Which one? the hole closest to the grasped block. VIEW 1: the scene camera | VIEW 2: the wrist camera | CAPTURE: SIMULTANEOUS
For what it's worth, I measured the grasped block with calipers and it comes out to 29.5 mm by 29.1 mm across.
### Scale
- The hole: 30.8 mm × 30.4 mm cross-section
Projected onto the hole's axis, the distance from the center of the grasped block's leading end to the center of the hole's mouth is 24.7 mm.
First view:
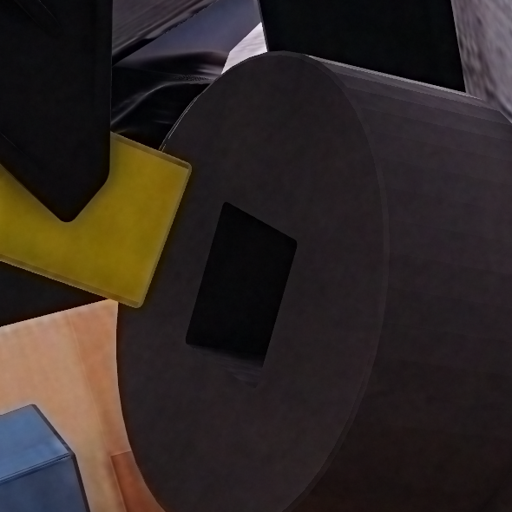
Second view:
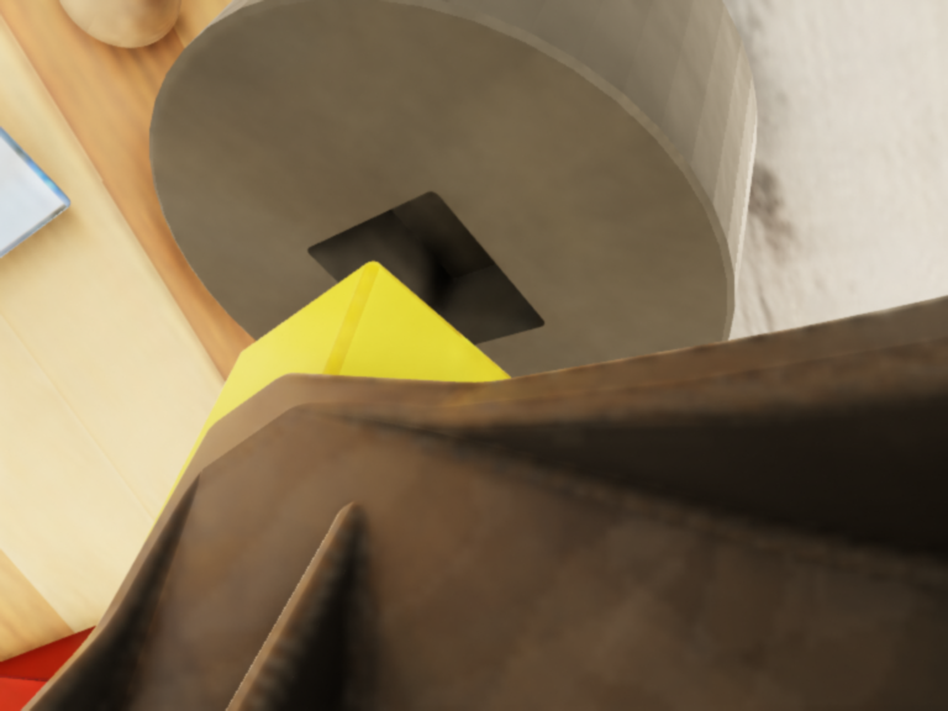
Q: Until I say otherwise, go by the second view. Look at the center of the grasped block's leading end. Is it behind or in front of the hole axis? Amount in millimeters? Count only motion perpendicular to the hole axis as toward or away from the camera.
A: 10 mm in front
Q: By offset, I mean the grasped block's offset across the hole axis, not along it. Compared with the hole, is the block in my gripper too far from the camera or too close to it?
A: It's too close to the camera.
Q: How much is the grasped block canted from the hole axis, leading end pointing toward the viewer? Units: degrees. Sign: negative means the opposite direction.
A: -8
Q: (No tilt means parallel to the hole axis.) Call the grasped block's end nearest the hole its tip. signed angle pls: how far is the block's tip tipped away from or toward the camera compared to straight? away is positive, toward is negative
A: +8°
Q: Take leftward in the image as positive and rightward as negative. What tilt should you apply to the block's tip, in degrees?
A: -6°
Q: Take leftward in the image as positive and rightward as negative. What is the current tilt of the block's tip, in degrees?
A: 6°
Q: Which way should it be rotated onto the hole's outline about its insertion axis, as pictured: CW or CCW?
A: CW
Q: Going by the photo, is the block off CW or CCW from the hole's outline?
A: It's off 6° CCW.
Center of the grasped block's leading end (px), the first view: (131, 224)
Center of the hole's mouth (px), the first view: (239, 293)
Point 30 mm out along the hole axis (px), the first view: (108, 272)
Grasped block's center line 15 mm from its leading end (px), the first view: (68, 201)
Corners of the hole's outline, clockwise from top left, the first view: (224, 200), (298, 241), (255, 390), (184, 342)
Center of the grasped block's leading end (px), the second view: (384, 370)
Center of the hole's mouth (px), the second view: (424, 286)
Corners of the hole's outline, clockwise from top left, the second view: (304, 249), (433, 189), (547, 325), (417, 360)
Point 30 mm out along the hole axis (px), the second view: (354, 433)
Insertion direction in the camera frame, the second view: [0.30, -0.76, 0.58]
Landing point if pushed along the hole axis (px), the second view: (442, 248)
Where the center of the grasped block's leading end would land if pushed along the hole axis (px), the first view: (238, 243)
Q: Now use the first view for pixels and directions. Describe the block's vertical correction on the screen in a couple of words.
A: Move it down
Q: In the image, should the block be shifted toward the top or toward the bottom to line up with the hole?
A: Toward the bottom
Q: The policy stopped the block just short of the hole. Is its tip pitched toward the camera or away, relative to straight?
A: Its tip is pitched away from the camera.
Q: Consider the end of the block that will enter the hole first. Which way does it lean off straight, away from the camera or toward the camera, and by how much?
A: Away from the camera, 3°
